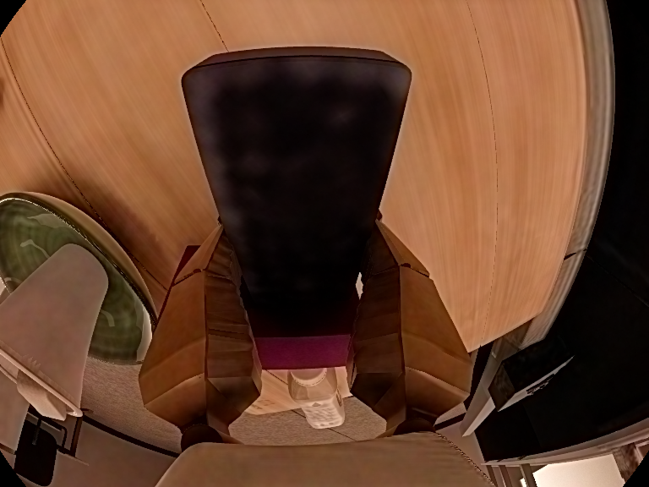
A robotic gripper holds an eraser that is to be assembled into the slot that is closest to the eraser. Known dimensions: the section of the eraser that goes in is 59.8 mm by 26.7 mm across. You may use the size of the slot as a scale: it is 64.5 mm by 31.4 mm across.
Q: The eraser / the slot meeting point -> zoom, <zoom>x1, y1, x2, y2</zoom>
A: <zoom>170, 20, 550, 400</zoom>
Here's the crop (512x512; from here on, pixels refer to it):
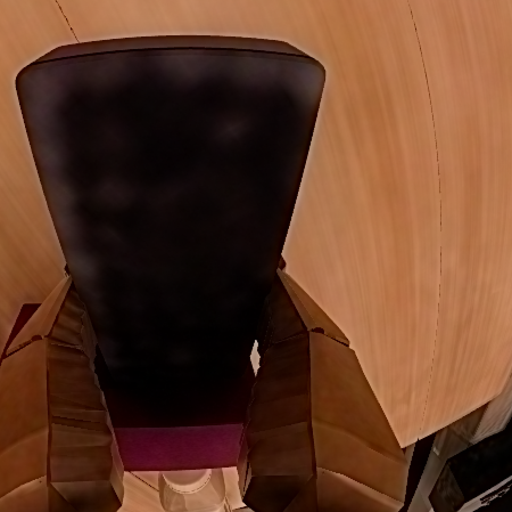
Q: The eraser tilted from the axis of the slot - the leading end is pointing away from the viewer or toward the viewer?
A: away
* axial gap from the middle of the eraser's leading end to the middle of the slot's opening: 4.3 mm
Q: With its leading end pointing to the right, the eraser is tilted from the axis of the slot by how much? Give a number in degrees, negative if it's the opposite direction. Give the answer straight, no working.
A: 4.4
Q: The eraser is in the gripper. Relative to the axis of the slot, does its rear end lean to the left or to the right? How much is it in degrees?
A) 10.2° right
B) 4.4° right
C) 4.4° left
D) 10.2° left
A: C
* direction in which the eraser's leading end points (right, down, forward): [-0.04, 0.65, 0.76]
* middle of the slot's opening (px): (103, 362)
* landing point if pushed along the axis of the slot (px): (177, 363)
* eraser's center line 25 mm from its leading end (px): (176, 324)
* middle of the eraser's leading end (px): (178, 356)
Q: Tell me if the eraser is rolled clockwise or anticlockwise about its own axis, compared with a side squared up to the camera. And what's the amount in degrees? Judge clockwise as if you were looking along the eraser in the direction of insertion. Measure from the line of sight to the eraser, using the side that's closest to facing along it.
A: clockwise, 0.5°
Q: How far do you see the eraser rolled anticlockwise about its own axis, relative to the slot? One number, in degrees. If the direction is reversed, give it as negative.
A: -1.2
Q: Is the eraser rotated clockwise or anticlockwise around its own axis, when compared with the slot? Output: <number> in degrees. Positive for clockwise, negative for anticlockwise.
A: 1.2
